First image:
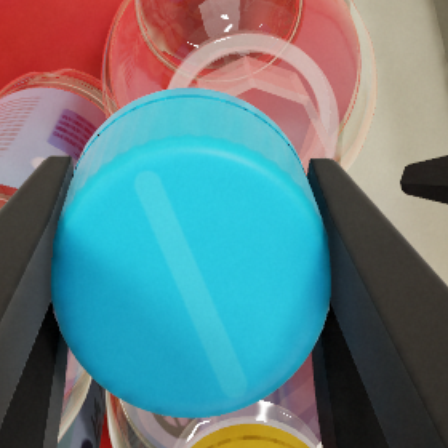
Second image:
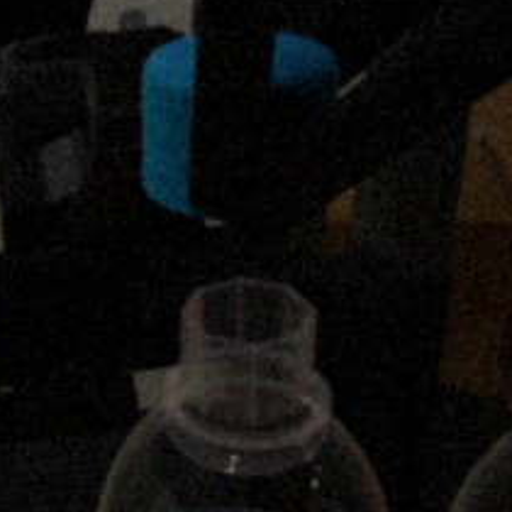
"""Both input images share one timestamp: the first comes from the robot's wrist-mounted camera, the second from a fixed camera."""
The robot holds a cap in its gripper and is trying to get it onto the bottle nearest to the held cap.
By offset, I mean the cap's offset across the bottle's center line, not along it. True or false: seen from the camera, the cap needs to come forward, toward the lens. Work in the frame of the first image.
False

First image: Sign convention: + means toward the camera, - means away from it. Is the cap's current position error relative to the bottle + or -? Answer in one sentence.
The error is +.

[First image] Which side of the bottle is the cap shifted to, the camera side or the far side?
The camera side, 5 mm.

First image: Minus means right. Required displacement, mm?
-10 mm

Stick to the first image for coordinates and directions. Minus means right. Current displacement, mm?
10 mm

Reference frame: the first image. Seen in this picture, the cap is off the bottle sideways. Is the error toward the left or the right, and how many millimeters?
Toward the left, 10 mm
